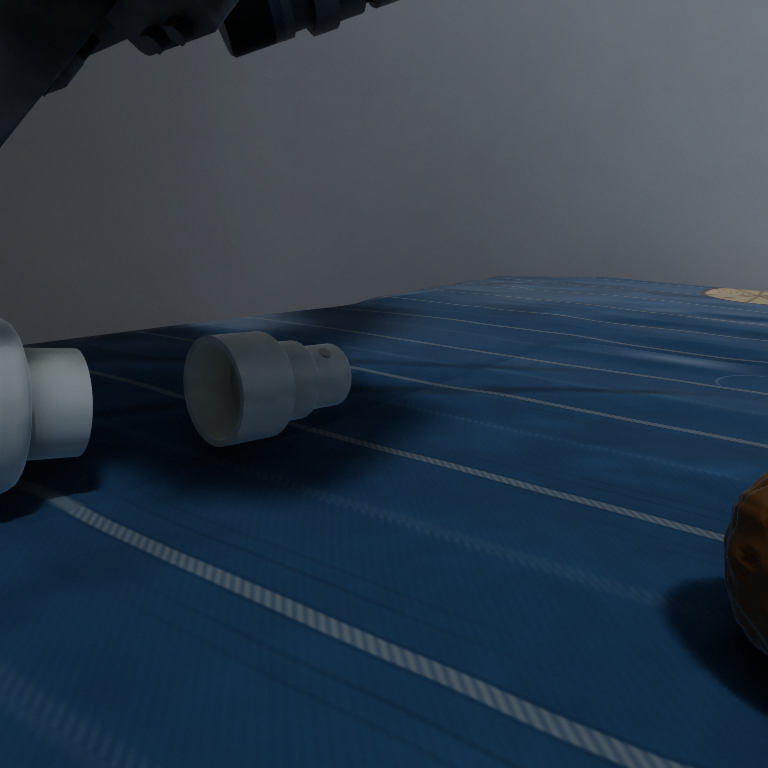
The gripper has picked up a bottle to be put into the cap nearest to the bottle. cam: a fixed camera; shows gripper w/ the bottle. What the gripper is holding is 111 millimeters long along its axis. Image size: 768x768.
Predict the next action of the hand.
Tilt the bottle's rear end 6 degrees toward the bottom of the picture and 4 degrees toward the viewer, pivoting on its leading end. Move the bottle 0.2 cm toward the bottom of the picture and 0.1 cm away from the viewer. Then push it straight in.
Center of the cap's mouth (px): [212, 391]
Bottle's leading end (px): [75, 402]
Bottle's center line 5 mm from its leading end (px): [47, 403]
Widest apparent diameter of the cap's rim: 100 px
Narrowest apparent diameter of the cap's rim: 52 px
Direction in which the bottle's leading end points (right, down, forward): [0.78, -0.02, 0.63]
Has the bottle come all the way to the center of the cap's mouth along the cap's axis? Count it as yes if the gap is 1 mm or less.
No
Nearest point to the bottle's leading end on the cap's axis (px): [75, 411]
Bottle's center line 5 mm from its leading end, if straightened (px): [48, 406]
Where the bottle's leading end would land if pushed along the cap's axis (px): [212, 383]
